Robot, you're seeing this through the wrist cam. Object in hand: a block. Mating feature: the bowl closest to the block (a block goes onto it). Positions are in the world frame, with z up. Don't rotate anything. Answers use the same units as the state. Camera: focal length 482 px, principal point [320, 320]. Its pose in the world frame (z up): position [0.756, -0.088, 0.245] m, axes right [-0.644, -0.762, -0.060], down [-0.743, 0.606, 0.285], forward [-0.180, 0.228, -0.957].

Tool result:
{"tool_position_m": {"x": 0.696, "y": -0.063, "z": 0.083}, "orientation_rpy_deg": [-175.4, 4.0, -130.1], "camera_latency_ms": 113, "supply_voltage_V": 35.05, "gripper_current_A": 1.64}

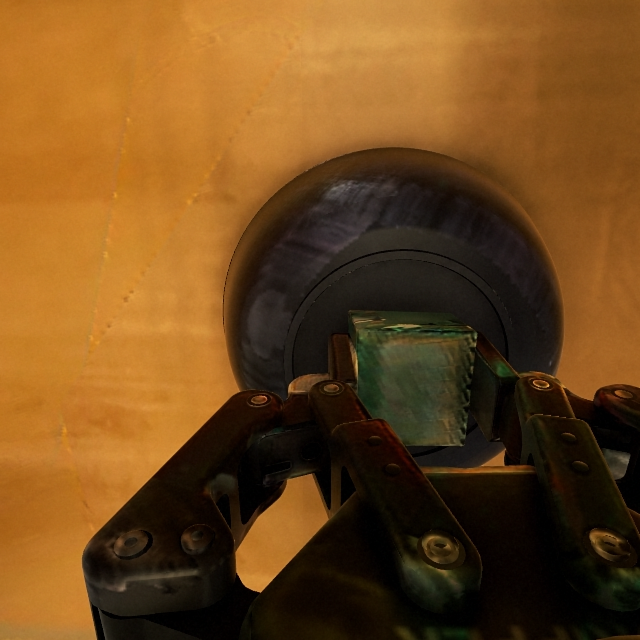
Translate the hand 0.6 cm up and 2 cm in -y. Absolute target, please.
{"x": 0.696, "y": -0.083, "z": 0.089}
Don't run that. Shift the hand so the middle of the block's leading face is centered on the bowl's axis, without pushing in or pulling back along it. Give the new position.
{"x": 0.692, "y": -0.060, "z": 0.083}
